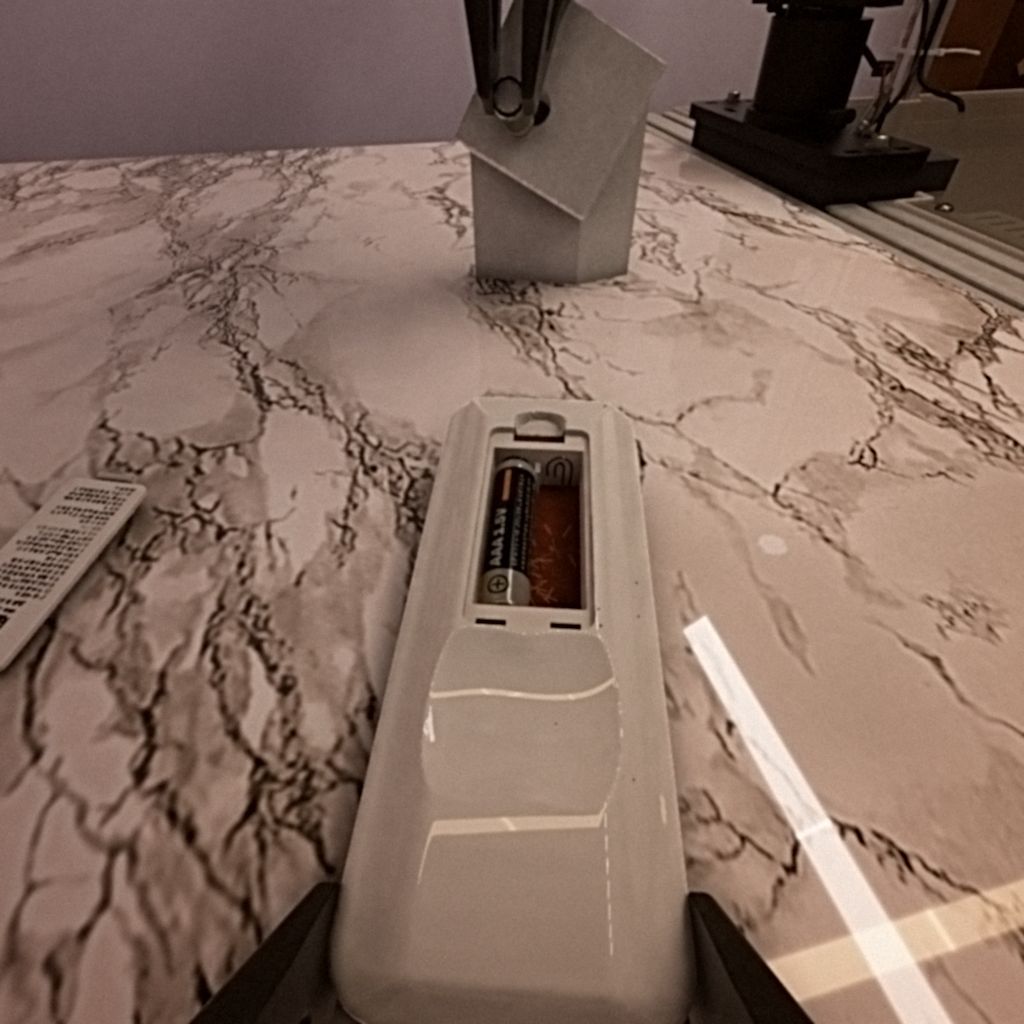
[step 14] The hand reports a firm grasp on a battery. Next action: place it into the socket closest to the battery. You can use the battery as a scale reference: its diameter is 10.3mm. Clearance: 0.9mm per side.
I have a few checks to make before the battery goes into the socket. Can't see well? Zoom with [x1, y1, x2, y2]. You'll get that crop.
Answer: [490, 70, 600, 180]
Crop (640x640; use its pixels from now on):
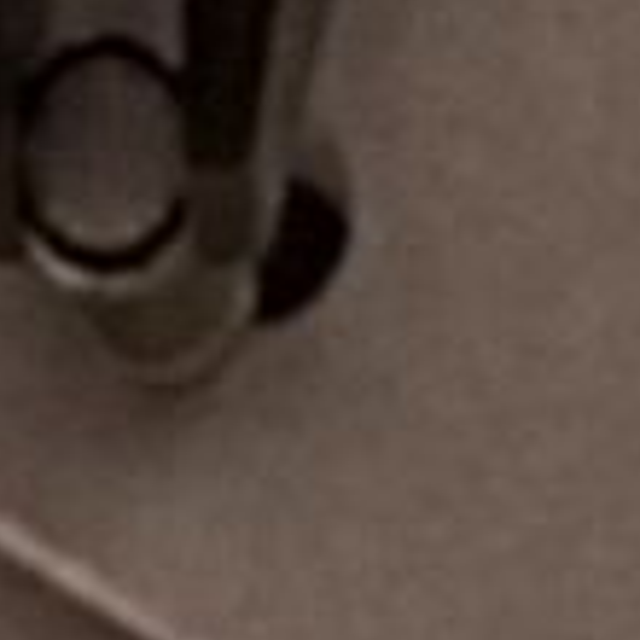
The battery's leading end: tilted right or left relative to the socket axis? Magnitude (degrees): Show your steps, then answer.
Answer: Leading end at [173, 298]
30 mm back along its center line: [127, 201]
If it were straight, that would be at [140, 205]
The difference has a component of 13.1 px left
At about 18.78 px/mm, that's 13.1 / 18.78 = 0.7 mm
Its back end leans asin(0.7 / 30) = 1° that way, so its leading end points right
Answer: 1° right
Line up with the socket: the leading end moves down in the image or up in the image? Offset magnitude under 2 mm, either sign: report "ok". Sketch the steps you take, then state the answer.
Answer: Leading end at [173, 298], socket at [254, 209]
Gap along the axis ≈ 1.4 mm
Pushed straight in, it lands at [174, 301]
Its miss has a component of 91.9 px down in the image
Scale that way ≈ 19.55 px/mm
Offset = 91.9 / 19.55 = 4.7 mm
Answer: Up
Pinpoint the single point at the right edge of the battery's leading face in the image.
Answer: [257, 296]
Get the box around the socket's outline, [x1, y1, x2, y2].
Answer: [155, 89, 353, 325]
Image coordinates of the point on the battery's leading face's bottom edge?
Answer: [172, 396]
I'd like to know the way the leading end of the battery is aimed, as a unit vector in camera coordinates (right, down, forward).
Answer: [0.09, -0.42, 0.90]
